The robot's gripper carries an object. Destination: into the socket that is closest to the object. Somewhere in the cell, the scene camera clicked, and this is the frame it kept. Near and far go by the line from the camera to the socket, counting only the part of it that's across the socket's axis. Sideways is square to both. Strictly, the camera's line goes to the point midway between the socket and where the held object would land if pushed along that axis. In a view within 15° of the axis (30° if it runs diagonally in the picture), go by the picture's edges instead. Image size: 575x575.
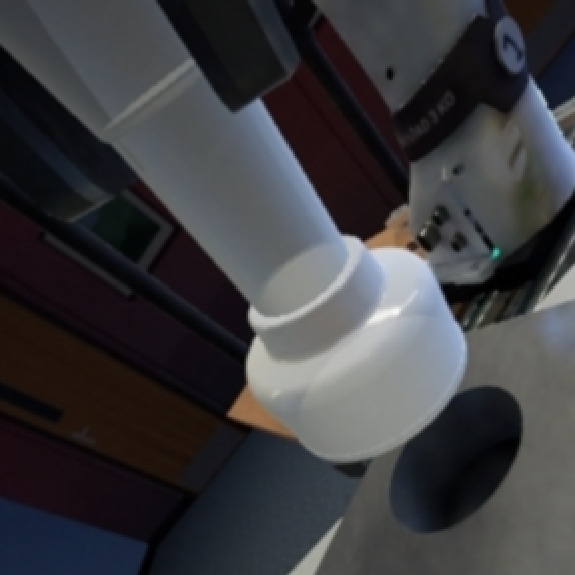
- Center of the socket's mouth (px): [448, 455]
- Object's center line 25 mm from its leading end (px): [294, 270]
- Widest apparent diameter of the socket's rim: 172 px
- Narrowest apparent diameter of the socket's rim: 100 px
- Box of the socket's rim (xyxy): [389, 385, 522, 533]
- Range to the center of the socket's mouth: 9.6 cm
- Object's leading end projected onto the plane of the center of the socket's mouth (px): [445, 441]
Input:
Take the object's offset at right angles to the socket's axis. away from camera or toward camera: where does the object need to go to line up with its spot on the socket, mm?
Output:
toward camera, 5.1 mm
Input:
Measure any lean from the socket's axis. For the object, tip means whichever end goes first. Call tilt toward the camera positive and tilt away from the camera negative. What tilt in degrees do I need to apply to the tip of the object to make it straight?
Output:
+13°
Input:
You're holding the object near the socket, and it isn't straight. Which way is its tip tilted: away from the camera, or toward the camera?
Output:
away
